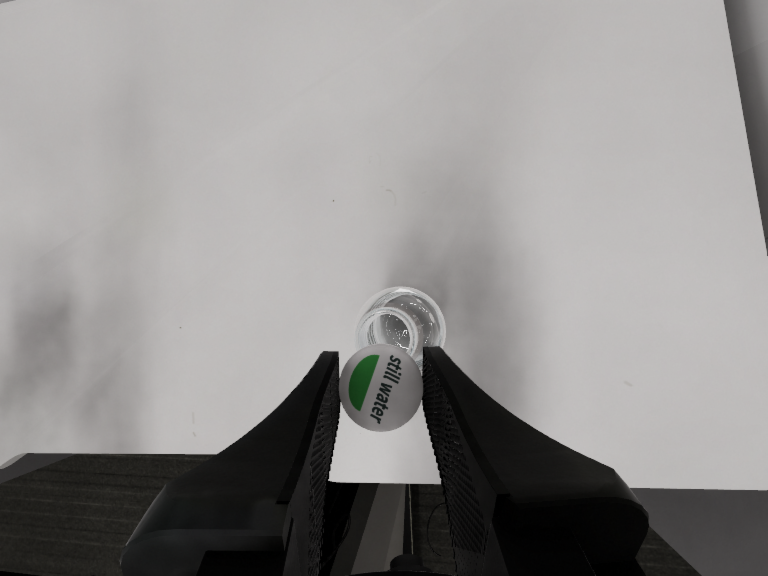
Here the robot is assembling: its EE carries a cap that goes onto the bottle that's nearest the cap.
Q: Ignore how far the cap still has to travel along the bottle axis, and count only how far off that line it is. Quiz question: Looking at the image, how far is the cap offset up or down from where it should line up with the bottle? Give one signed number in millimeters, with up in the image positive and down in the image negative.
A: -17.0 mm
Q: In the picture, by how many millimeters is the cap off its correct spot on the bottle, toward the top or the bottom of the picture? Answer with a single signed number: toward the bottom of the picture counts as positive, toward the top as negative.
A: +17.0 mm
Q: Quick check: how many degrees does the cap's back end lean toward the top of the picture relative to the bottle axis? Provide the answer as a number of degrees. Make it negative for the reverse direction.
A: 5
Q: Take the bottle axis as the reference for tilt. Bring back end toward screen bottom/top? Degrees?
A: Toward screen bottom, 5°
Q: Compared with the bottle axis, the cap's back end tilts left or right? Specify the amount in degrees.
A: Right, 8°
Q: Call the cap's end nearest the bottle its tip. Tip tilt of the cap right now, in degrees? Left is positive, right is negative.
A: +8°
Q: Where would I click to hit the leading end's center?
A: [381, 383]
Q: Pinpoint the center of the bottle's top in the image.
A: [384, 339]
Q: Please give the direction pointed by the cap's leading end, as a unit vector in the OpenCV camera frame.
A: [-0.01, 0.18, 0.98]
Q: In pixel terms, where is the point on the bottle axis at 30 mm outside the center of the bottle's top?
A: [371, 345]
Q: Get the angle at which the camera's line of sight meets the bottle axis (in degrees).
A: 9°
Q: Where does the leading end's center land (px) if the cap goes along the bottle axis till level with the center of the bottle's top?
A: [383, 380]
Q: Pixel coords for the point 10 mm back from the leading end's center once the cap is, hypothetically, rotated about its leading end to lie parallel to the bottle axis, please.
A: [377, 389]
